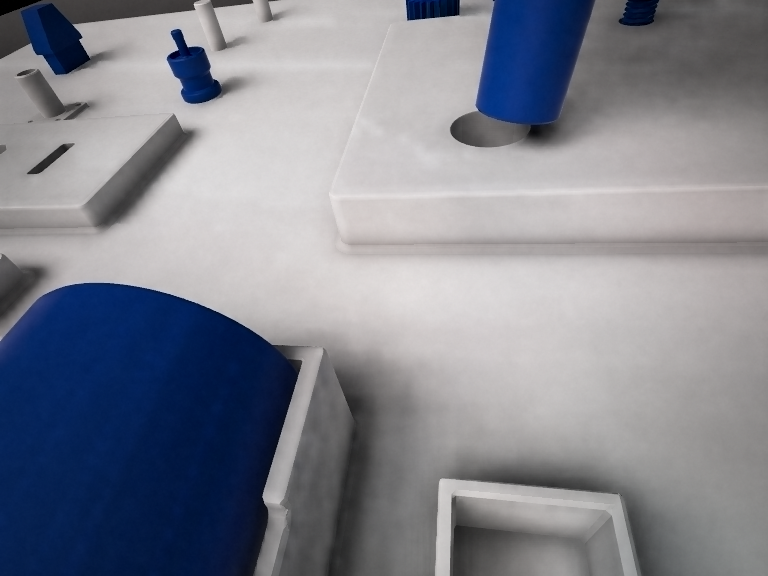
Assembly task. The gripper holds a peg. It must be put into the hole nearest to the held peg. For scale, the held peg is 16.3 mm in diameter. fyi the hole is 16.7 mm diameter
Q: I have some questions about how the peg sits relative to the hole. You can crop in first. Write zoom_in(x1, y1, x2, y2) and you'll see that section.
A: zoom_in(360, 0, 670, 310)
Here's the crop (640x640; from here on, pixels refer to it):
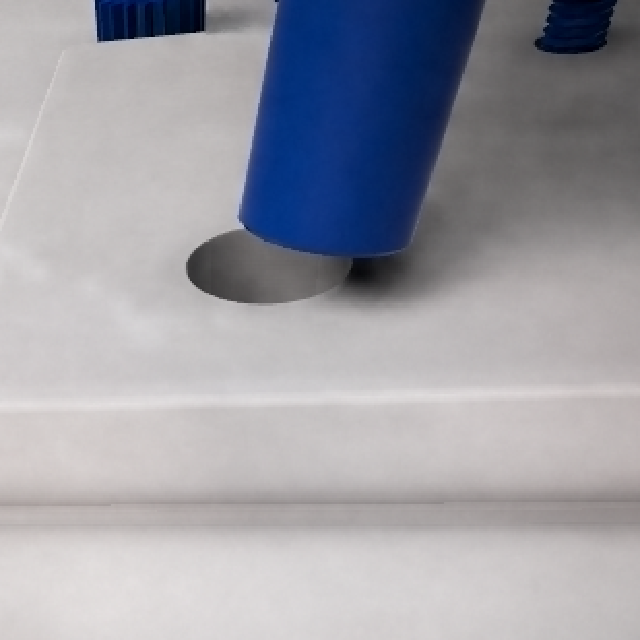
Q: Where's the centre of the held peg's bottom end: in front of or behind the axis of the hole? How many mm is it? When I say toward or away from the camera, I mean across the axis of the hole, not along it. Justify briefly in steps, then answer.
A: Bottom at (322, 231), hole at (267, 261)
Gap along the axis ≈ 5.6 mm
Pushed straight in, it lands at (316, 286)
Its miss has a component of 25.2 px toward the viewer
Scale that way ≈ 4.86 px/mm
Offset = 25.2 / 4.86 = 5.2 mm
So: 5.2 mm in front
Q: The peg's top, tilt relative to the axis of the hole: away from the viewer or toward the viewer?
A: away
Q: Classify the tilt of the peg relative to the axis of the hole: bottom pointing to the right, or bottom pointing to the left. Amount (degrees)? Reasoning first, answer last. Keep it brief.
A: Bottom at (322, 231)
10 mm back along its center line: (351, 113)
If it were straight, that would be at (334, 119)
The difference has a component of 17.1 px to the right
At about 11.94 px/mm, that's 17.1 / 11.94 = 1.4 mm
Its top leans asin(1.4 / 10) = 8° that way, so its bottom points to the left
So: 8° left
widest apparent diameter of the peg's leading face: 175 px
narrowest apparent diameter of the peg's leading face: 47 px
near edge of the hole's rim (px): (262, 303)
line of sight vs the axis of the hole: 63°
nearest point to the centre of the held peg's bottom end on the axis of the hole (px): (270, 208)
